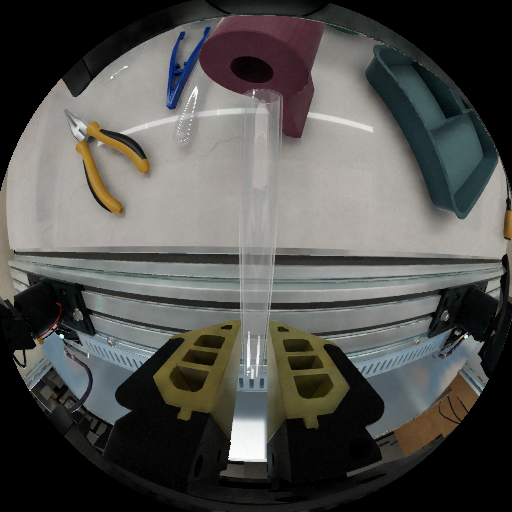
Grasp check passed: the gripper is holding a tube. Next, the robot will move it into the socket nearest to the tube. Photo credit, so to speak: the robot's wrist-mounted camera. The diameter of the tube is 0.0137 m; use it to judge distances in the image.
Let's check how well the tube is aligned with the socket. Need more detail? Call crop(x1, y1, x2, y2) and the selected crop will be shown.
crop(100, 30, 340, 270)
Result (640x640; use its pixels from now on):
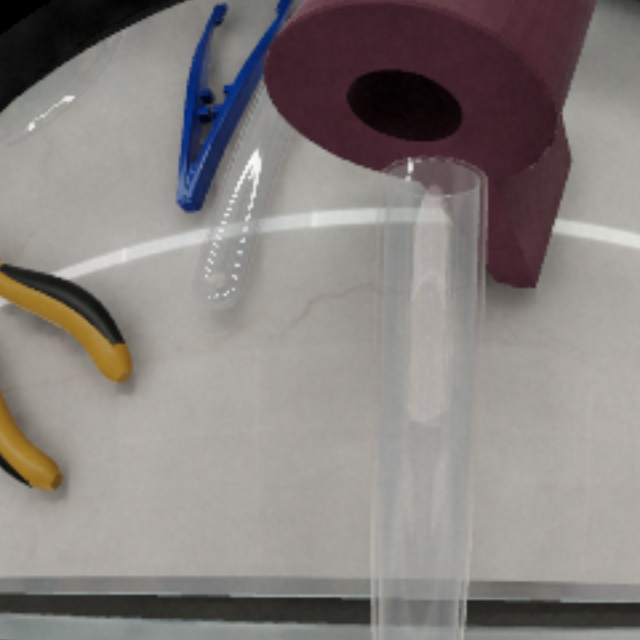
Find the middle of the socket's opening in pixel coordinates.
(404, 107)
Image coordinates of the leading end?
(433, 178)
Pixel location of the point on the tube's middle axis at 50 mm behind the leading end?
(421, 542)
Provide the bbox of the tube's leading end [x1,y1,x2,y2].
[379, 155, 487, 197]
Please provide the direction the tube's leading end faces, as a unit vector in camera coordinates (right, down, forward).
[0.03, -0.91, -0.41]
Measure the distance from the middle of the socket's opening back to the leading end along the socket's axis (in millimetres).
12.0 mm
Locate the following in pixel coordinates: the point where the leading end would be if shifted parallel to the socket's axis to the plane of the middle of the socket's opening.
(457, 119)
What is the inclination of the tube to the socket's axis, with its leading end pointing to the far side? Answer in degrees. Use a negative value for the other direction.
-6
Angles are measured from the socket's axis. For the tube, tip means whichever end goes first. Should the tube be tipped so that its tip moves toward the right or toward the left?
Its tip should move toward the right.
